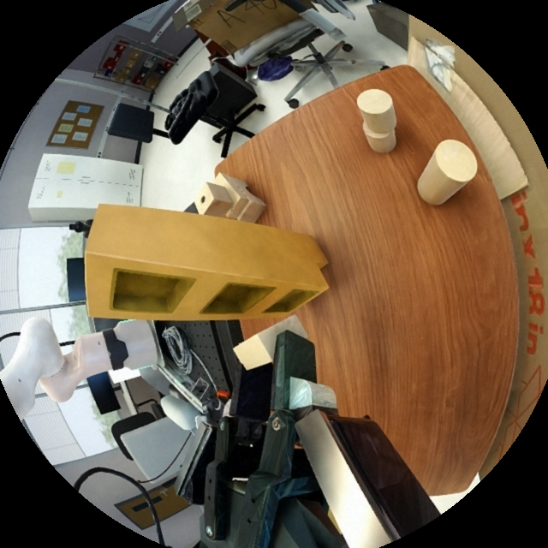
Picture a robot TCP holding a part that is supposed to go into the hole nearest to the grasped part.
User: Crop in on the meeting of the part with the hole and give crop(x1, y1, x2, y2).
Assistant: crop(130, 240, 290, 400)
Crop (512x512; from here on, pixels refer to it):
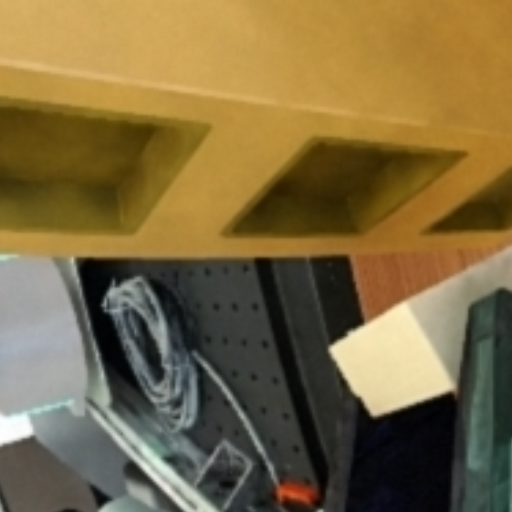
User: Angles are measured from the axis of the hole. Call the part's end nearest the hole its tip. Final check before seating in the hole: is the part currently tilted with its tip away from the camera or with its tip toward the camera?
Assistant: It is tilted with its tip 9° toward the camera.
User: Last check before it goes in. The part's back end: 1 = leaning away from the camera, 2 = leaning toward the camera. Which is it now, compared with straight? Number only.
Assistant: 1
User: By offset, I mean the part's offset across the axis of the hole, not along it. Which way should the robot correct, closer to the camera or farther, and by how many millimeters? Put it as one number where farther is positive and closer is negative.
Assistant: +3 mm
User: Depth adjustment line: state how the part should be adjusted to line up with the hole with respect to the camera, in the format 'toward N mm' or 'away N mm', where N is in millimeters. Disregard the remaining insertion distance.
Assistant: away 3 mm
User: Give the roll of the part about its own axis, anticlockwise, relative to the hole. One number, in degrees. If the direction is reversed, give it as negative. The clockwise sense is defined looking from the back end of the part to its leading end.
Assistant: 11
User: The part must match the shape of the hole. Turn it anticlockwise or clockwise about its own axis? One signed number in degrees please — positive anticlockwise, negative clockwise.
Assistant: -11
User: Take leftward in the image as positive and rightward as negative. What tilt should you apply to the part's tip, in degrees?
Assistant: -10°
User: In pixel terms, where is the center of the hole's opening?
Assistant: [341, 196]
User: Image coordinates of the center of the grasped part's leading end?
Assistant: [424, 295]
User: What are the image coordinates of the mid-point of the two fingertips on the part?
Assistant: [459, 352]
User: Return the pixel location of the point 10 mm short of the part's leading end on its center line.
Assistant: [452, 346]
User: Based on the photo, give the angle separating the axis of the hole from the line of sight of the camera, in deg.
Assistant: 67°
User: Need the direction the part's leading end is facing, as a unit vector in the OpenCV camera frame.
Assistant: [-0.49, -0.83, 0.26]
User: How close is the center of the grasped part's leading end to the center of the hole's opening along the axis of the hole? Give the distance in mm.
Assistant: 24 mm
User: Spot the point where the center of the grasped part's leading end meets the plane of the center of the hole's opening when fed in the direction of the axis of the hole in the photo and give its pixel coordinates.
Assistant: [382, 176]
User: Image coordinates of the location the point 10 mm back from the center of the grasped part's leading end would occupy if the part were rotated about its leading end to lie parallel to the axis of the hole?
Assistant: [444, 349]
